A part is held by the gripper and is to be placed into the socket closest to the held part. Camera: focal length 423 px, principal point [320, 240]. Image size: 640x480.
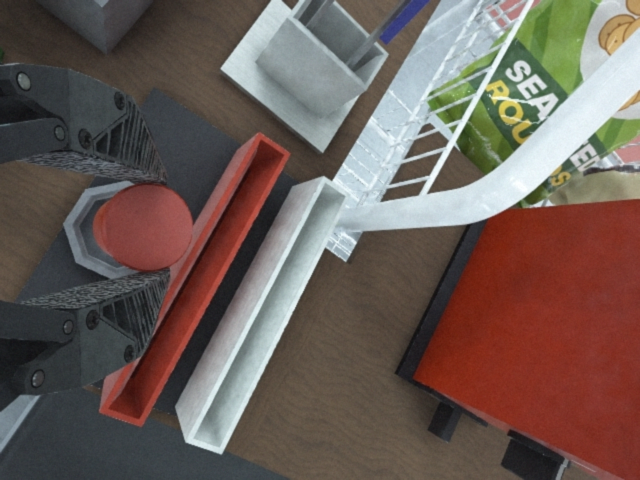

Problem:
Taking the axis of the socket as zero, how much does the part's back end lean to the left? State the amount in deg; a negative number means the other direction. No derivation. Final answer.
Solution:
-17
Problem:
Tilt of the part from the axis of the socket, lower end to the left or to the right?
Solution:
left
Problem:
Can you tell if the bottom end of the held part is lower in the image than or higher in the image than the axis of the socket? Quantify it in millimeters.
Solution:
0 mm
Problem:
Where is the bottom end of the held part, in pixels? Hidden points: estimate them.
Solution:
[127, 227]
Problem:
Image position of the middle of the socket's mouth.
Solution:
[121, 230]
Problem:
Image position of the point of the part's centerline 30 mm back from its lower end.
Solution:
[148, 227]
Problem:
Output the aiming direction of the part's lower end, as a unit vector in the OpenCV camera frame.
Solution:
[-0.66, -0.02, 0.75]
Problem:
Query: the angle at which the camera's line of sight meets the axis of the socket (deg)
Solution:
1°
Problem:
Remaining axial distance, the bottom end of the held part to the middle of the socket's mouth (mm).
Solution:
Unclear from nearly end-on: probably 19 to 47 mm. A look from the side would settle it.
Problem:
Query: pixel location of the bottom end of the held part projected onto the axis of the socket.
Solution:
[120, 228]
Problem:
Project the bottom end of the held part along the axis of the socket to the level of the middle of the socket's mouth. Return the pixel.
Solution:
[127, 229]
